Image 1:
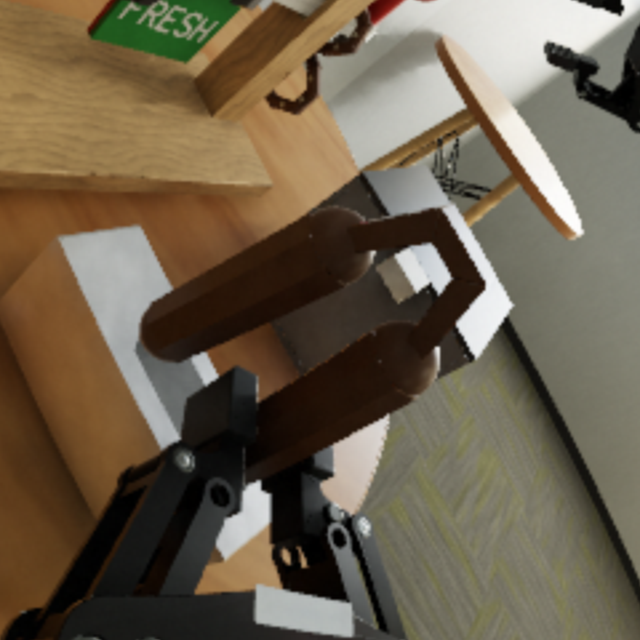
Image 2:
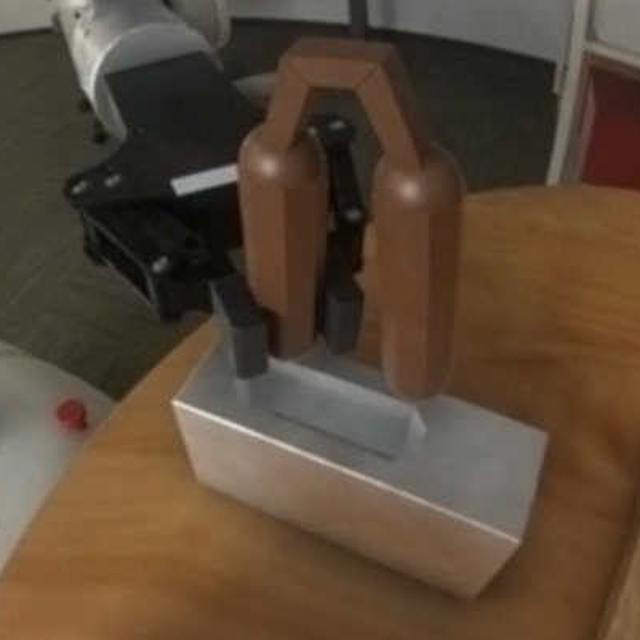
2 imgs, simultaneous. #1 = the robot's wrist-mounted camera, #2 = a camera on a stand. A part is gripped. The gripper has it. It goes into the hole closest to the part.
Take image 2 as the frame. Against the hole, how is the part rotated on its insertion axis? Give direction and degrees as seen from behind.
Anticlockwise 2°
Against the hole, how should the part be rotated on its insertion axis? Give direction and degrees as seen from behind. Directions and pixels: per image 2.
Clockwise 2°
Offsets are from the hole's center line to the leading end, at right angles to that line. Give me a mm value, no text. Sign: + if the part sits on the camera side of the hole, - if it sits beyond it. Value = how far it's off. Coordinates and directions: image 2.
-6.4
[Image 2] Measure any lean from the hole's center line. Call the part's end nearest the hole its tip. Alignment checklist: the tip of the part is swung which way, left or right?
right
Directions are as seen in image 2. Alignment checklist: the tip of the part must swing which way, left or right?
left
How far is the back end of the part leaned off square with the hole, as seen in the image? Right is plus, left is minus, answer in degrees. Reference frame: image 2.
-2°
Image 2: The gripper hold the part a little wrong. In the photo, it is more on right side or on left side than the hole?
Right side
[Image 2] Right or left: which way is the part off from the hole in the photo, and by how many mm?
Right, 5.4 mm
